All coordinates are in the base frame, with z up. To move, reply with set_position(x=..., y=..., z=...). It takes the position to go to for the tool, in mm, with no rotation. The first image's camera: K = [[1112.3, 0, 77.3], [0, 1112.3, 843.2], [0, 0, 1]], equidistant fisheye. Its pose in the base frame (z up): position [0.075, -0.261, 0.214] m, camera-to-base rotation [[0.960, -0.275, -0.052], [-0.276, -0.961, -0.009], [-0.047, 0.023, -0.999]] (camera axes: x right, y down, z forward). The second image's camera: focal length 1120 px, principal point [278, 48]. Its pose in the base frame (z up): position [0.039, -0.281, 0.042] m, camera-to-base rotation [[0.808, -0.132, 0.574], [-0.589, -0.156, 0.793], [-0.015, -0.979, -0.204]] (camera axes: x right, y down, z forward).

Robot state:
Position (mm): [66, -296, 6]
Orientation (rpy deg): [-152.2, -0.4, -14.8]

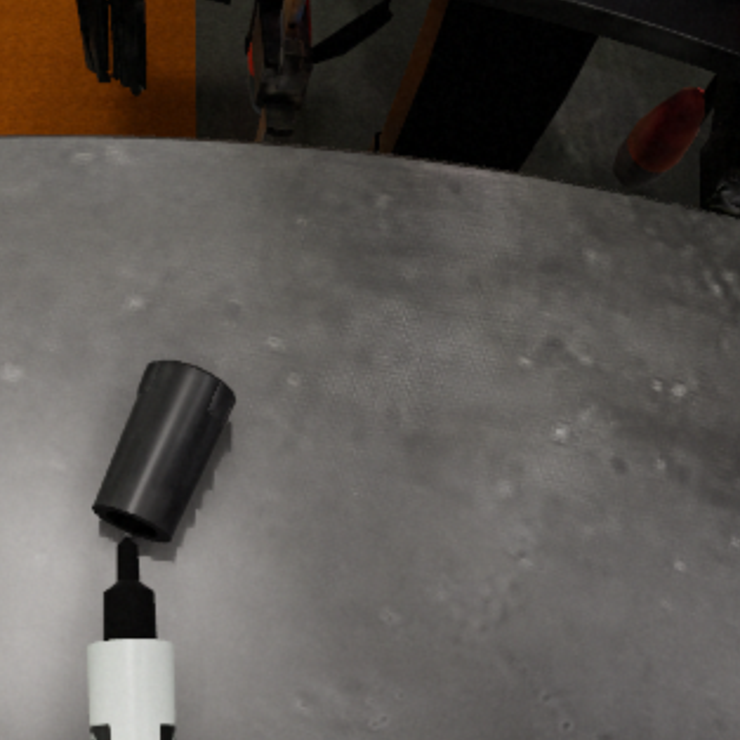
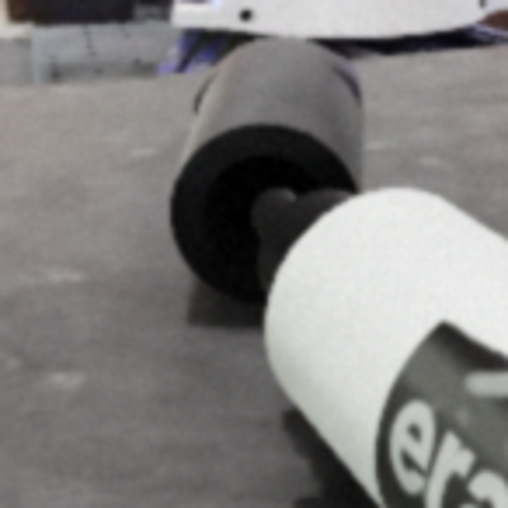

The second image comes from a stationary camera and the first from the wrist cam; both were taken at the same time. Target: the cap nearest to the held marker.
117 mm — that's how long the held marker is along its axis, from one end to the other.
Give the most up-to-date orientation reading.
[-152.2, -0.4, -14.8]
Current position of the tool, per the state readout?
[66, -296, 6]
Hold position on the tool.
set_position(x=66, y=-296, z=6)
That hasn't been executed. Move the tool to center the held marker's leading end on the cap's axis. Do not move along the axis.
set_position(x=66, y=-296, z=4)
